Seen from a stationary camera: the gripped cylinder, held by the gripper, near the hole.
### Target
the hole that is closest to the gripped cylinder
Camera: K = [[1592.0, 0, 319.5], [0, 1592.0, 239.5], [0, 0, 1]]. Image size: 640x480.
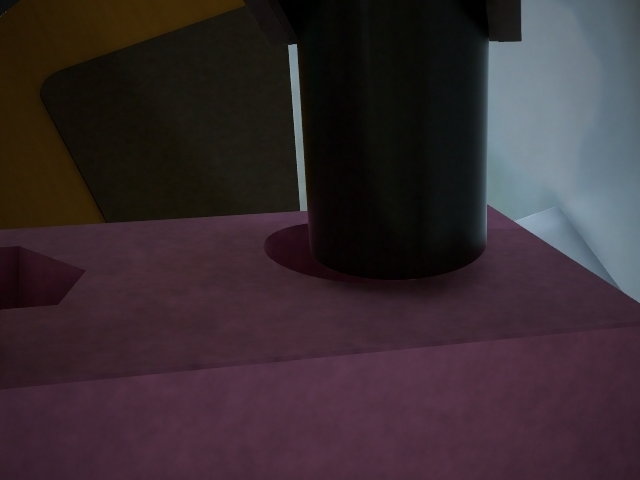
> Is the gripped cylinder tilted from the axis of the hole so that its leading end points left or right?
Right
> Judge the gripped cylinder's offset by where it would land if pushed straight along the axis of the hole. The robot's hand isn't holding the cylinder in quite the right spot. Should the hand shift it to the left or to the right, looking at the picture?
It should shift it to the left.
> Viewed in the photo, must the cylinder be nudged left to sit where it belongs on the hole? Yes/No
Yes
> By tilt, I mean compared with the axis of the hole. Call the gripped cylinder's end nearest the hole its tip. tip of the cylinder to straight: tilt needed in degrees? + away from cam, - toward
-4°
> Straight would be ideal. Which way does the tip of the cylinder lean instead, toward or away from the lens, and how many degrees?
Away from the lens, 4°
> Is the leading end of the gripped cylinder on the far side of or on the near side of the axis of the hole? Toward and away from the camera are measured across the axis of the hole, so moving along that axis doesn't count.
Near side
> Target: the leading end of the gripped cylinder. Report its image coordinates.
(397, 244)
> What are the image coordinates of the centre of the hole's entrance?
(354, 250)
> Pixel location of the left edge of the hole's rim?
(263, 243)
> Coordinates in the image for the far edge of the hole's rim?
(358, 222)
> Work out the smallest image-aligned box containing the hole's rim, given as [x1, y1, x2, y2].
[263, 221, 445, 283]
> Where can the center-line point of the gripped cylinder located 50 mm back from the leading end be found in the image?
(392, 16)
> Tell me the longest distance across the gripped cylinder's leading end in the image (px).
176 px
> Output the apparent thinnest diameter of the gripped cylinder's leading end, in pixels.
69 px
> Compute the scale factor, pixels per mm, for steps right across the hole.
4.6
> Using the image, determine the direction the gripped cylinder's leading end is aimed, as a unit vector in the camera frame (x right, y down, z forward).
[0.04, 0.92, 0.39]
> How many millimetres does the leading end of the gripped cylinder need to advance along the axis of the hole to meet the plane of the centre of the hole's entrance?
4.1 mm
